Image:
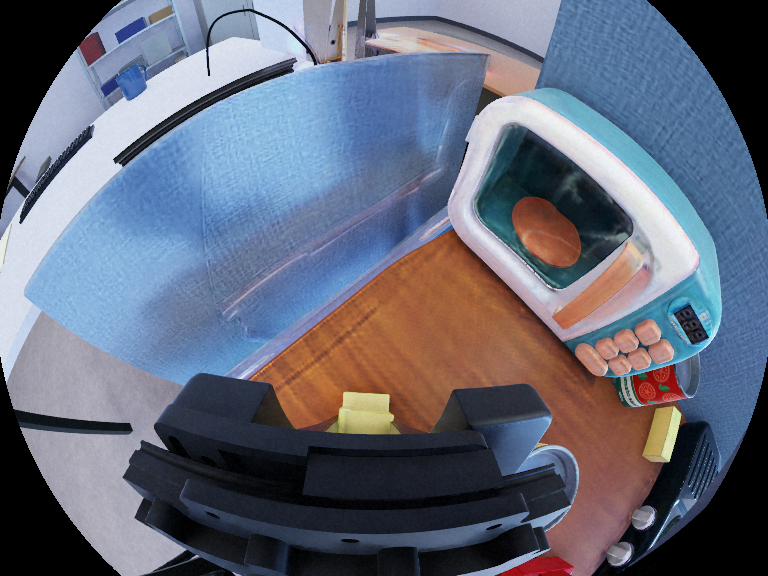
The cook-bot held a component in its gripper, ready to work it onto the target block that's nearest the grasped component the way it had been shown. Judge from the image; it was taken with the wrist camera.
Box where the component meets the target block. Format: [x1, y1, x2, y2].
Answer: [300, 390, 430, 520]
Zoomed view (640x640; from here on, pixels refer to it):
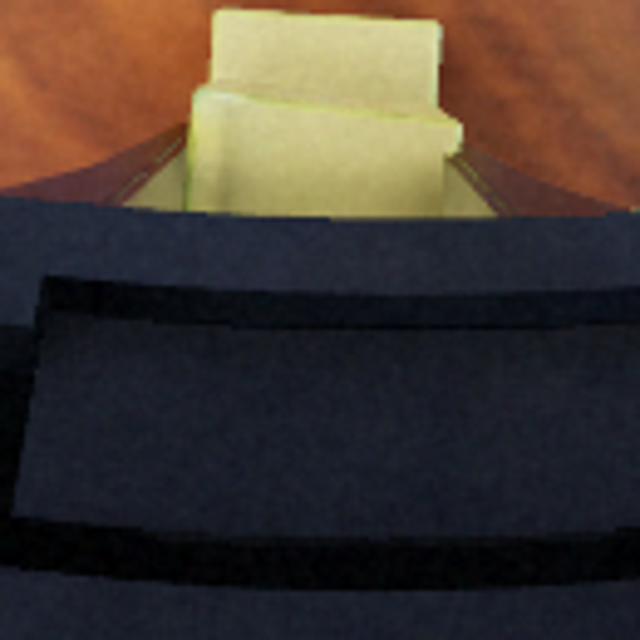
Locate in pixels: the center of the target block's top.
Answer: [321, 123]
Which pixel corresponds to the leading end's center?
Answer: [314, 206]
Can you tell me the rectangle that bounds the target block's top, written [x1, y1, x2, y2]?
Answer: [200, 6, 441, 236]
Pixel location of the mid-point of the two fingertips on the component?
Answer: [305, 155]
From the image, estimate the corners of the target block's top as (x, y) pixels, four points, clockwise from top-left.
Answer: [212, 6], [441, 19], [433, 236], [200, 223]
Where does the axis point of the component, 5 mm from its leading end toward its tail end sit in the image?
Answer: [314, 212]
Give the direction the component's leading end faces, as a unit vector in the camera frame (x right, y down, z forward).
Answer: [-0.07, 0.39, 0.92]
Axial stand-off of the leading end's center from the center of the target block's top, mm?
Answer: Hard to tell when looking along the axis: probably 0 to 15 mm. A side view would help.
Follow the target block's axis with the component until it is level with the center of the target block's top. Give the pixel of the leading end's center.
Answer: [315, 205]
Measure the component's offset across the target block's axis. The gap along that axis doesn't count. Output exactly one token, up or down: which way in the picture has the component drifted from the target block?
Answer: down
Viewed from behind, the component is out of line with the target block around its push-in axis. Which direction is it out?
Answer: Clockwise
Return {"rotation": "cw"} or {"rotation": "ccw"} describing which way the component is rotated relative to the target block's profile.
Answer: {"rotation": "cw"}
